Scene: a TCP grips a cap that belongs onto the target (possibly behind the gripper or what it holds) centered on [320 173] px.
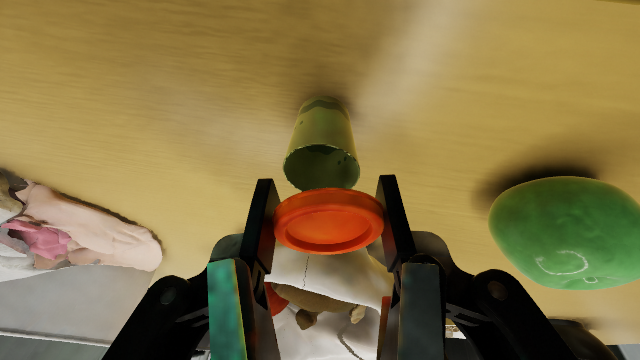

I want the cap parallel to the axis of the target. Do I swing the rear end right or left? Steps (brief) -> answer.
Leading end at (328, 219)
10 mm back along its center line: (329, 239)
If it were straight, that would be at (326, 239)
The difference has a component of 3.1 px right
At about 2.25 px/mm, that's 3.1 / 2.25 = 1.4 mm
Its rear end leans asin(1.4 / 10) = 8° that way, so its leading end points left
=> Left
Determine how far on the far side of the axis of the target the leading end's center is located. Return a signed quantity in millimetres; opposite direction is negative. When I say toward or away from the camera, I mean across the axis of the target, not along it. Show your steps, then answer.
Leading end at (328, 219), target at (320, 173)
Gap along the axis ≈ 30.8 mm
Pushed straight on, it lands at (333, 170)
Its miss has a component of 4.8 px toward the camera
Scale that way ≈ 1.16 px/mm
Offset = 4.8 / 1.16 = 4.1 mm
=> -4.1
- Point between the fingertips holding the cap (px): (326, 184)
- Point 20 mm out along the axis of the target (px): (315, 202)
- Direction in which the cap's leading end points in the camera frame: [-0.02, -0.77, 0.64]
